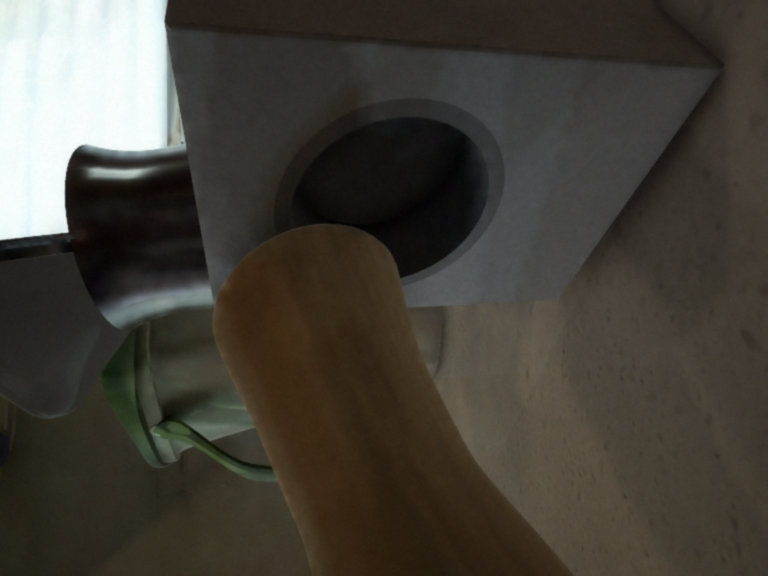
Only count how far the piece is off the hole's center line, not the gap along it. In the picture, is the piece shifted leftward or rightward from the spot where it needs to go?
It's shifted leftward.
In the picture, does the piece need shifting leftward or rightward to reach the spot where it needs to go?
It needs shifting rightward.
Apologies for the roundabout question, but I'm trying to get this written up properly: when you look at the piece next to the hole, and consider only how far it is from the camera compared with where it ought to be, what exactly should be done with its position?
Move it closer to the camera
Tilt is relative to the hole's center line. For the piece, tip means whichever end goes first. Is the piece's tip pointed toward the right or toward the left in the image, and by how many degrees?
Toward the left, 14°
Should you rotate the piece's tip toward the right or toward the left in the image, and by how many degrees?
Toward the right, 14°
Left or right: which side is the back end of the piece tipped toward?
Right
